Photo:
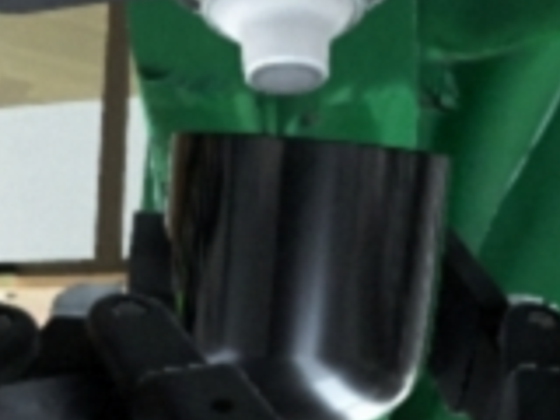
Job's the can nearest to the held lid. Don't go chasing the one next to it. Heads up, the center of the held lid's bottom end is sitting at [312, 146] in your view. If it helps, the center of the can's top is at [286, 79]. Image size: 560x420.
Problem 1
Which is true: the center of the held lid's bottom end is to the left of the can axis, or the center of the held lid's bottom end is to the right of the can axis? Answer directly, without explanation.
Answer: right
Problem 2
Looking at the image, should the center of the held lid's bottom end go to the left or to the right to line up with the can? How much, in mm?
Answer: left, 4.4 mm
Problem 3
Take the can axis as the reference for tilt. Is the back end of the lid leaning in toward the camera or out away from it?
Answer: away
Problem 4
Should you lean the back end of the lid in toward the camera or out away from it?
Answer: toward
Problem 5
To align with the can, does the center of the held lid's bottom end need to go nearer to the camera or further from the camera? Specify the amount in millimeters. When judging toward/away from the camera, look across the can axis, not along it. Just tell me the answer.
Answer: nearer, 6.9 mm
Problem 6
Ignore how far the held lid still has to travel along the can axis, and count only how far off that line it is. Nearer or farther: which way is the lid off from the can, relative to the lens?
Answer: Farther
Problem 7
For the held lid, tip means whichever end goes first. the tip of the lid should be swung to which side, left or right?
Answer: left
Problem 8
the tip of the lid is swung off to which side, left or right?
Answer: right
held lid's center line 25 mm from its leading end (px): [299, 278]
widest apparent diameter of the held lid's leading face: 282 px
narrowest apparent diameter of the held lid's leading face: 16 px
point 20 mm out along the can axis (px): [289, 182]
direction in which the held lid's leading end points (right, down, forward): [0.10, -0.99, 0.05]
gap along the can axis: 10.9 mm
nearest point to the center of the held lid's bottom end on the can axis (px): [288, 134]
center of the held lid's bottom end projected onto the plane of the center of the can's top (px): [310, 93]
